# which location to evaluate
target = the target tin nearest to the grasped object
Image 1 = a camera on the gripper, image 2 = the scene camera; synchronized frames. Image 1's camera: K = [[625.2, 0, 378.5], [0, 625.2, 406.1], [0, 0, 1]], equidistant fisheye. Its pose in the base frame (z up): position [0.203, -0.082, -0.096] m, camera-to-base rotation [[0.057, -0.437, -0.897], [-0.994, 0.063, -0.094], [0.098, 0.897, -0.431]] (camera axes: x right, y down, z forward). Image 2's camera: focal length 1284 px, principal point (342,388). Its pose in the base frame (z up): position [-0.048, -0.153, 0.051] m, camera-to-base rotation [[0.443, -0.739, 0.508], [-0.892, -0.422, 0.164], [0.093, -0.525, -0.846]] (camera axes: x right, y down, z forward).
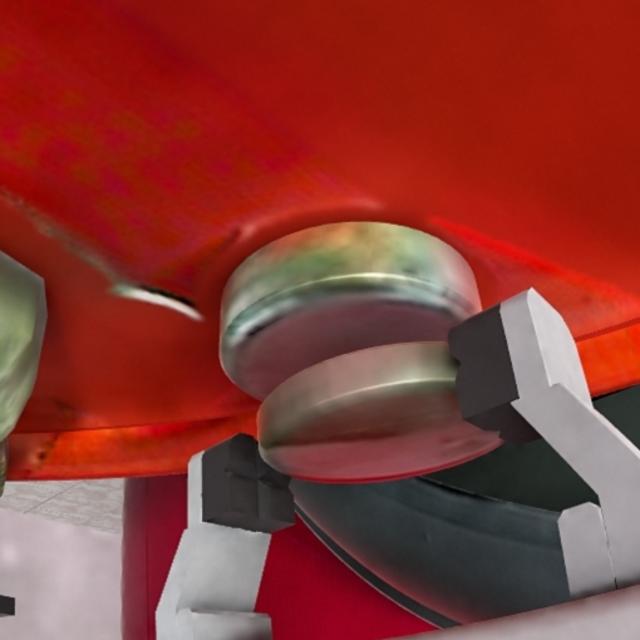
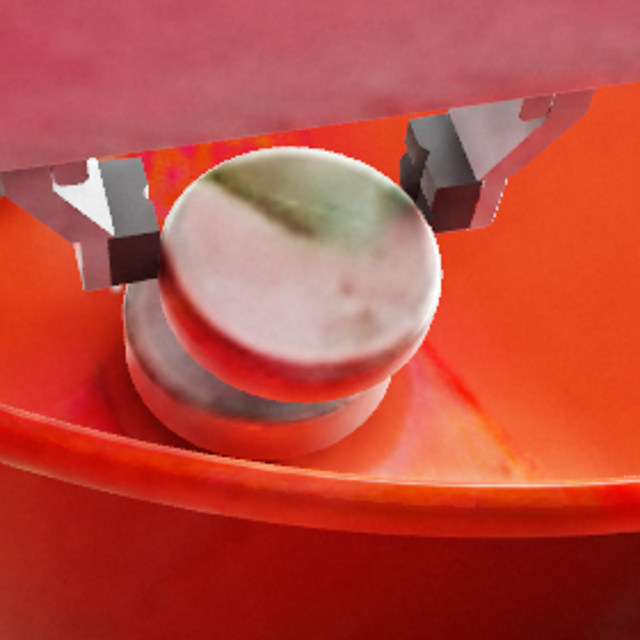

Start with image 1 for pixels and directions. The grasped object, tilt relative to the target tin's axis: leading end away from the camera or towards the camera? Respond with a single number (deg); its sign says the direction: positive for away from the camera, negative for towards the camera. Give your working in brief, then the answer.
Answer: Leading end at (390,405)
10 mm back along its center line: (398,451)
If it were straight, that would be at (396,451)
The difference has a component of 1.0 px away from the camera
At about 1.86 px/mm, that's 1.0 / 1.86 = 0.5 mm
Its rear end leans asin(0.5 / 10) = 3° that way, so its leading end points towards the camera
Answer: -3

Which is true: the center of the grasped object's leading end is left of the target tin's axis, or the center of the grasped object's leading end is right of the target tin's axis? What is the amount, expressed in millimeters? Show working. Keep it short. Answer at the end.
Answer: Leading end at (390,405), target tin at (354,360)
Gap along the axis ≈ 11.5 mm
Pushed straight on, it lands at (384,355)
Its miss has a component of 30.6 px right
Scale that way ≈ 4.77 px/mm
Offset = 30.6 / 4.77 = 6.4 mm
Answer: 6.4 mm right
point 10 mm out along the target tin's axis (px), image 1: (358,402)
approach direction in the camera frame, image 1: [-0.10, -0.90, 0.43]
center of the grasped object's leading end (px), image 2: (298,281)
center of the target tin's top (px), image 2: (264,306)
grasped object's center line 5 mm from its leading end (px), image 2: (300,267)
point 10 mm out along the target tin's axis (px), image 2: (266,276)
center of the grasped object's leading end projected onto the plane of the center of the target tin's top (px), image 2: (294,315)

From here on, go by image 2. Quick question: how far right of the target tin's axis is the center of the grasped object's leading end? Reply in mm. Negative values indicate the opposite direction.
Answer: +6.2

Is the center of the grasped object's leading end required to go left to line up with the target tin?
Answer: yes
